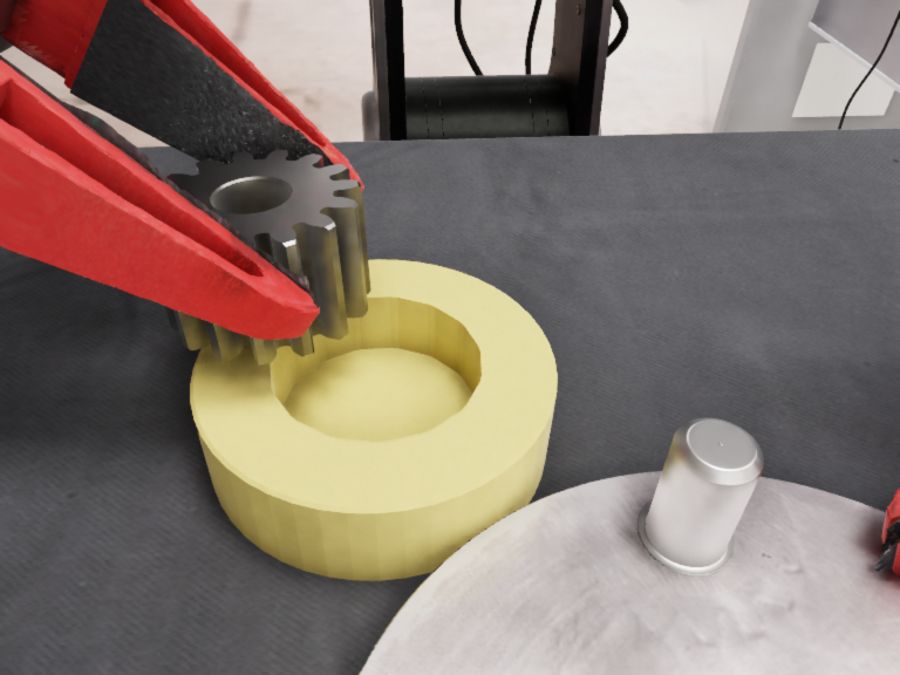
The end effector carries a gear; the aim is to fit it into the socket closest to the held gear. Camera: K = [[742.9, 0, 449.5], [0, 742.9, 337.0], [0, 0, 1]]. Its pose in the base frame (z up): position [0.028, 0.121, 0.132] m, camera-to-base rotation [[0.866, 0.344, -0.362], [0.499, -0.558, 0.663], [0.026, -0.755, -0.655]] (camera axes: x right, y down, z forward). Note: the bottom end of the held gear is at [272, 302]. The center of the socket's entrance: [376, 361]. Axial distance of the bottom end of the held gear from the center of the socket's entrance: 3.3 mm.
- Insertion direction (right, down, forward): [-0.03, 0.76, 0.66]
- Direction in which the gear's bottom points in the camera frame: [0.01, 0.79, 0.62]
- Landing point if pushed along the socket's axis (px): [274, 314]
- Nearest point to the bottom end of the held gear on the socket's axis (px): [376, 349]
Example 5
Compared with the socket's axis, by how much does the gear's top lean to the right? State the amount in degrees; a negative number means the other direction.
-2
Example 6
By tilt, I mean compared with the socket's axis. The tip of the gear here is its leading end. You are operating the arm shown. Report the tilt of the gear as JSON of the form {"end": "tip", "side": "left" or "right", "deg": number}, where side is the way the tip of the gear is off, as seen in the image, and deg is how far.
{"end": "tip", "side": "right", "deg": 2}
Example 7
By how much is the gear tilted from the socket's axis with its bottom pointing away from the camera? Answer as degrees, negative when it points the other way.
-3
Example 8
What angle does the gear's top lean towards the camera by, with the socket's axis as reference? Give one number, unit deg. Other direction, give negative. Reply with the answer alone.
-3
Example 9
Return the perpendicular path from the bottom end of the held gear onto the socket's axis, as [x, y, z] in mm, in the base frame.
[27.4, -0.8, 0.0]
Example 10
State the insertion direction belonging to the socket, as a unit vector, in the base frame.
[0.00, 0.00, -1.00]
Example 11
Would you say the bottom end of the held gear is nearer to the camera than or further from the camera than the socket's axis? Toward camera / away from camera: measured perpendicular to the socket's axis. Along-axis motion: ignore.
Further
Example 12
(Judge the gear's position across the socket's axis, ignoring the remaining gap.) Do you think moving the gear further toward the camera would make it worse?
No
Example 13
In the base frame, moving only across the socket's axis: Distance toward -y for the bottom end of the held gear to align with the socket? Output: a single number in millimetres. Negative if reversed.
0.8
